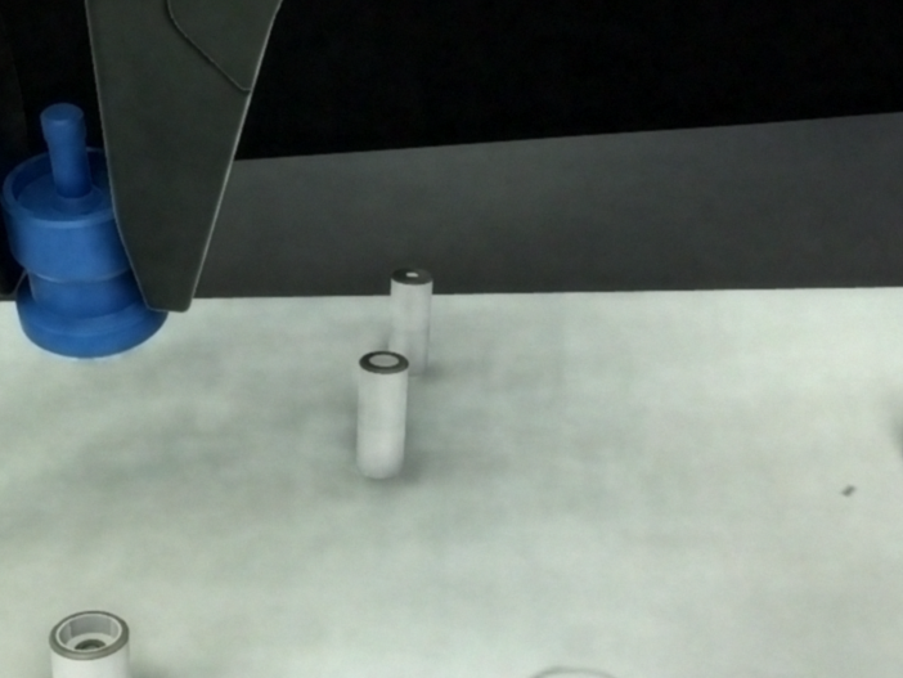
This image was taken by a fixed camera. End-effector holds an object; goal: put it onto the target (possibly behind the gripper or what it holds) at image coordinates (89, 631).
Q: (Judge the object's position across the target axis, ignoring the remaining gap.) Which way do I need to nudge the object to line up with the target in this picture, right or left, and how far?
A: Left, 3.1 mm
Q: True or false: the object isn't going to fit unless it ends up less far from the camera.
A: True
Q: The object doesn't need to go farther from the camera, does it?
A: No, it doesn't.
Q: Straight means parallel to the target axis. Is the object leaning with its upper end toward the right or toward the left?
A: Its upper end is leaning toward the left.
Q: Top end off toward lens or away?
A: toward
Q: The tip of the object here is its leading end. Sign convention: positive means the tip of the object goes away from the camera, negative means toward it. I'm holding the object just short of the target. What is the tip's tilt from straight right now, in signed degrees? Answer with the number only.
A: 15
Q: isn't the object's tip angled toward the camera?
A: no
